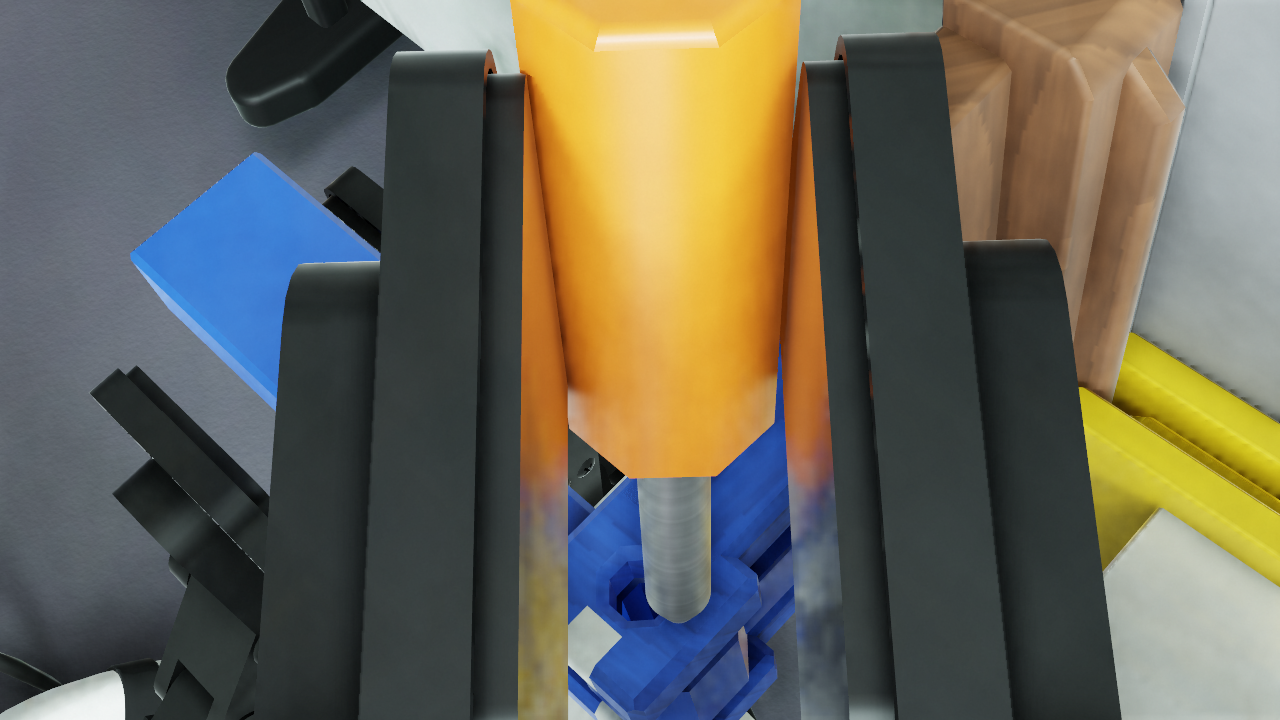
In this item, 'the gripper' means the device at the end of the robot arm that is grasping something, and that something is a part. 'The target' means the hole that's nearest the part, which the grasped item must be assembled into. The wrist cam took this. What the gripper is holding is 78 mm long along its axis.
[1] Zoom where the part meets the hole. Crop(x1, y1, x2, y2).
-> crop(460, 300, 880, 720)
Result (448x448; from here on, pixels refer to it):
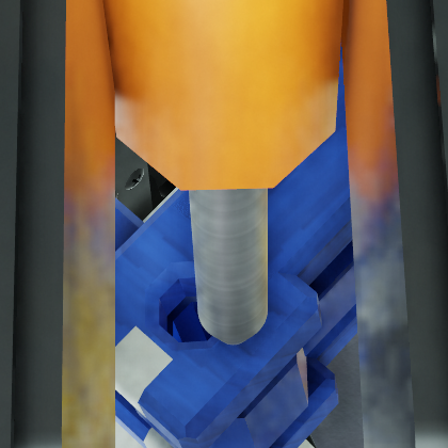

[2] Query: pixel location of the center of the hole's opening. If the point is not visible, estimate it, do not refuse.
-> (190, 304)

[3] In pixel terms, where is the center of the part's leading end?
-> (233, 330)

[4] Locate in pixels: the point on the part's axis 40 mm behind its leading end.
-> (223, 66)

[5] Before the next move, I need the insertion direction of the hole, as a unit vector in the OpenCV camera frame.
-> [0.14, 0.50, 0.85]

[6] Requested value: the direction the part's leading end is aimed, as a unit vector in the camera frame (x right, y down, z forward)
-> [0.04, 0.58, 0.81]

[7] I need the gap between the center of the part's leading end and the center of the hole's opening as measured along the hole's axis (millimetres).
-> 8 mm

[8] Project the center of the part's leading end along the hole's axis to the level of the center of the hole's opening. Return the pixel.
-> (244, 362)

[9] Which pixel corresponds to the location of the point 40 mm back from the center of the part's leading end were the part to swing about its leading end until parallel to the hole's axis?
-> (161, 115)

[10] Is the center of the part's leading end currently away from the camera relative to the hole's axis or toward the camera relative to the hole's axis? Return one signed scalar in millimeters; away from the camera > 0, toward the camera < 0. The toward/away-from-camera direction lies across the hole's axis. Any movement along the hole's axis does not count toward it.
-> -7

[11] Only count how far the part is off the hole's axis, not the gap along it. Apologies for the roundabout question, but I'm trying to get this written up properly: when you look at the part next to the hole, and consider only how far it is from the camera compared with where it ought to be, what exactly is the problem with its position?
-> It's too close to the camera

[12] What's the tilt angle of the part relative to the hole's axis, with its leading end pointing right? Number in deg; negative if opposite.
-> -7.4

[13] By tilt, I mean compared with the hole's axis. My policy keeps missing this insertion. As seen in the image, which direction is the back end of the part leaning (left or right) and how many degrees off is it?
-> Right, 7.4 degrees

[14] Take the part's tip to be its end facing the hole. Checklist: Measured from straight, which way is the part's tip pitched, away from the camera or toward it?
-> The tip is pitched 3.2° toward the camera.
